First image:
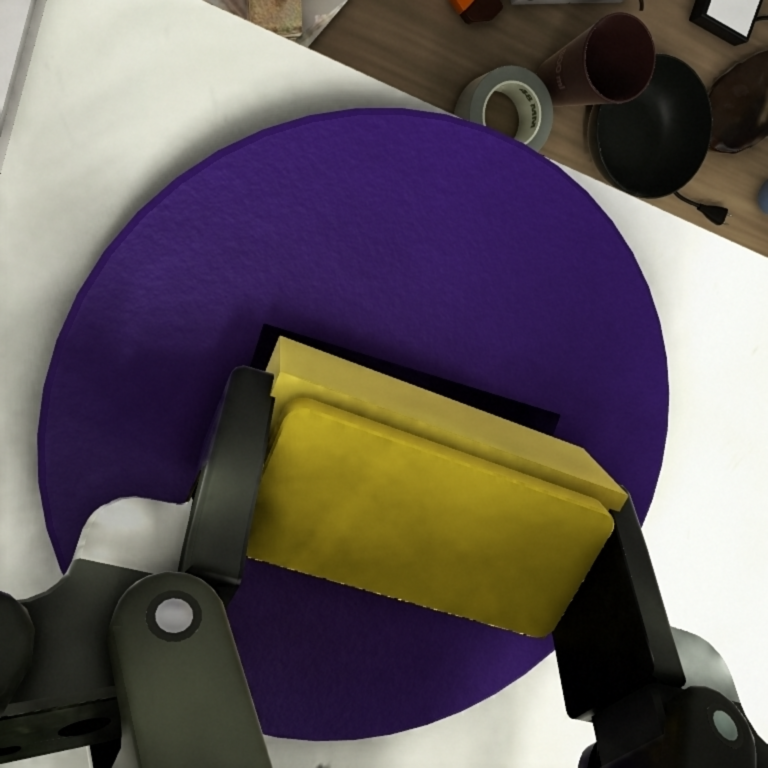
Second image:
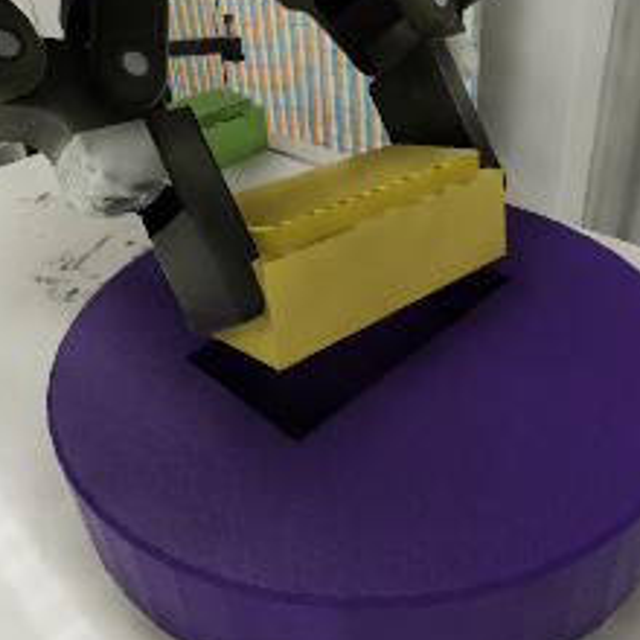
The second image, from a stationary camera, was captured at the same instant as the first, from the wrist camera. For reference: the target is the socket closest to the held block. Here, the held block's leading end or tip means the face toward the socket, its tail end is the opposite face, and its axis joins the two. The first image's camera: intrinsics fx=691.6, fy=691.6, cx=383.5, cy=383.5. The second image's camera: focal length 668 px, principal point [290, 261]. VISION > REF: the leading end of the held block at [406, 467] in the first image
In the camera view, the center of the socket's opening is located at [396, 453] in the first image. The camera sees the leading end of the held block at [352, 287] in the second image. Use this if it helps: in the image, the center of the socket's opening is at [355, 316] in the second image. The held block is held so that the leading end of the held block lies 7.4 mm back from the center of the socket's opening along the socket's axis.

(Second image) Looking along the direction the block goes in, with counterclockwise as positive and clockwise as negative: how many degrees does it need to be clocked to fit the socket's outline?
2.6°
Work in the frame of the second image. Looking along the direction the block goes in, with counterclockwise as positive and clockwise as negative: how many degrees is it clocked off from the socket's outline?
-2.6°
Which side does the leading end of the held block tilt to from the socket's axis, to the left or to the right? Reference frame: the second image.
right
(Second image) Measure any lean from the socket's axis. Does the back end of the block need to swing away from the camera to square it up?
No
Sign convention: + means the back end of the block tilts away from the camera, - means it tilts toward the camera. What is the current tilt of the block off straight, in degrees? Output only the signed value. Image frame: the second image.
+11.1
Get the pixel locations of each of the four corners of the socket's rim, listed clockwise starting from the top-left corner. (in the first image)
[263, 323], [560, 414], [506, 561], [208, 498]
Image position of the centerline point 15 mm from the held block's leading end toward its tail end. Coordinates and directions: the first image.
[421, 507]
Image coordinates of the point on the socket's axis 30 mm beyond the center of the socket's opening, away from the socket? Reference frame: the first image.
[453, 510]
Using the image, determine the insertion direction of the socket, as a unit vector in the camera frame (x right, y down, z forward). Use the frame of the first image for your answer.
[-0.29, -0.21, 0.93]
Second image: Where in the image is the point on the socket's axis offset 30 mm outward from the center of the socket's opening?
[347, 192]
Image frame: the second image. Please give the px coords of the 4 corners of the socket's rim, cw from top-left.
[184, 357], [393, 233], [511, 278], [297, 442]
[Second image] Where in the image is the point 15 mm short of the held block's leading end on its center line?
[344, 220]
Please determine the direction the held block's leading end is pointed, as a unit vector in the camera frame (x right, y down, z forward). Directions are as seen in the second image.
[0.14, 0.93, 0.34]
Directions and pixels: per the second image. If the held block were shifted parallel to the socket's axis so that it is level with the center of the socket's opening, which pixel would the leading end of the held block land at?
[354, 315]
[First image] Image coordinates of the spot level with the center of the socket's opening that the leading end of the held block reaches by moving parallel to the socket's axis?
[394, 455]
